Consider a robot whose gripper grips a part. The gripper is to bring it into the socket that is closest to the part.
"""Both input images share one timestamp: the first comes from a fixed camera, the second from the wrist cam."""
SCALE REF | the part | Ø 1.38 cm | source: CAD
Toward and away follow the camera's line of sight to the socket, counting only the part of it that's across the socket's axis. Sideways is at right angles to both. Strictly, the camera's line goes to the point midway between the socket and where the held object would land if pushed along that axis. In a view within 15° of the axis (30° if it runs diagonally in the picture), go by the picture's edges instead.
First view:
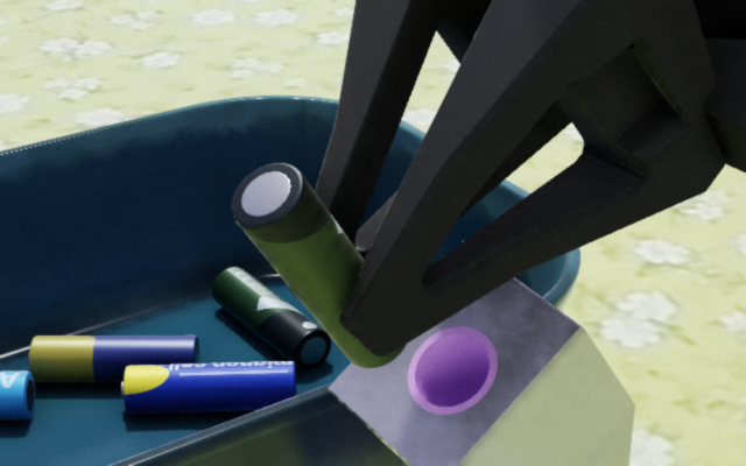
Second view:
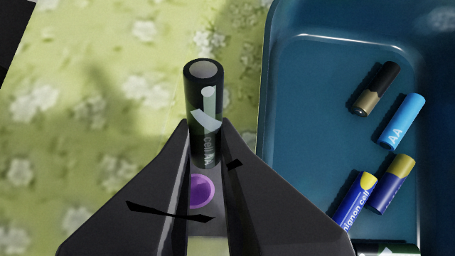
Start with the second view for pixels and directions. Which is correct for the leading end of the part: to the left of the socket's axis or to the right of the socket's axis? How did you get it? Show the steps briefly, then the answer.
Leading end at (205, 158), socket at (194, 190)
Gap along the axis ≈ 16.0 mm
Pushed straight in, it lands at (207, 179)
Its miss has a component of 14.3 px right
Scale that way ≈ 2.08 px/mm
Offset = 14.3 / 2.08 = 6.9 mm
=> Right
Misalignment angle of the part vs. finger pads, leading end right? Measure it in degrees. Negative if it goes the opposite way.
0
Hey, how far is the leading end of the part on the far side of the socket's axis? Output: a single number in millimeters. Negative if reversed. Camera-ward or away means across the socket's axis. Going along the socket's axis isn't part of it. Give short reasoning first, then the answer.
The second view: leading end at (205, 158), socket at (194, 190)
The first view: leading end at (380, 342), socket at (451, 369)
Let g be the gap along the axis, d the offset away from the second view's camera, and s the offset to the right in the second view
s ≈ 6.9 mm
In the second view it looks 13.1 mm out along the axis: 0.56 g + 0.83 d - 0.03 s = 13.1
In the first view it looks 13.1 mm out along the axis: 0.56 g - 0.24 d + 0.79 s = 13.1
Solving: g = 15.9 mm, d = 5.3 mm
=> +5.3
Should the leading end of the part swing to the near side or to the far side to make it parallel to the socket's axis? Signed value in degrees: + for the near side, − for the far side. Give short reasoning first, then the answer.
If it were straight, the part would be seen about 40° from end-on
It's seen about 36° from end-on
Its tail end leans 40 - 36 = 4° to the near side, so its leading end points to the far side
=> +4
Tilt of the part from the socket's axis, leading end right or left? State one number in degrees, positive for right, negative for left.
-1
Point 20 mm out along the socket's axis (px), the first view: (413, 325)
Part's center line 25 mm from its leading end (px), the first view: (327, 274)
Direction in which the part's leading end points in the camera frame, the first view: [0.39, 0.56, 0.73]
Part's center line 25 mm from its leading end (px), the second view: (204, 121)
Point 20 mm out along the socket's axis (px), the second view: (190, 164)
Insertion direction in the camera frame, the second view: [0.00, 0.71, 0.70]
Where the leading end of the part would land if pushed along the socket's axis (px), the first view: (412, 376)
